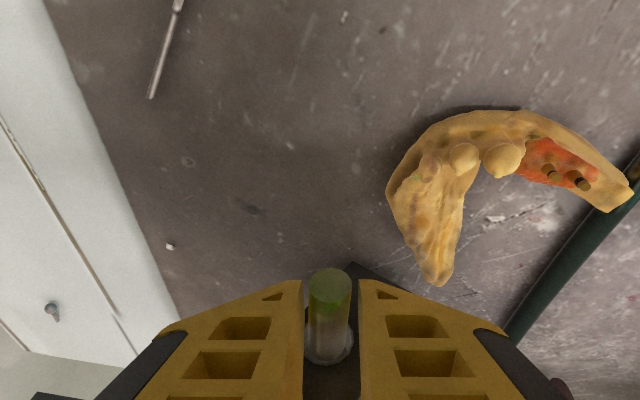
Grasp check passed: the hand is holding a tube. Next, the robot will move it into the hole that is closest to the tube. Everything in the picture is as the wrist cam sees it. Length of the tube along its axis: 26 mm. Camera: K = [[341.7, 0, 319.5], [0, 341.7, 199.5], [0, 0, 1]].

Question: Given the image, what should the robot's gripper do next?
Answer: Shift the tube 3 mm away from the viewer. Then guide it straight in.
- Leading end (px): [326, 342]
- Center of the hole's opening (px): [326, 338]
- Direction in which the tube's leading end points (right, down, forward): [-0.02, 0.82, 0.58]
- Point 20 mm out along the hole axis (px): [327, 297]
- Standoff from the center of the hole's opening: 3 mm
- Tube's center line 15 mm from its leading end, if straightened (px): [327, 312]
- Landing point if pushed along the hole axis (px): [326, 347]
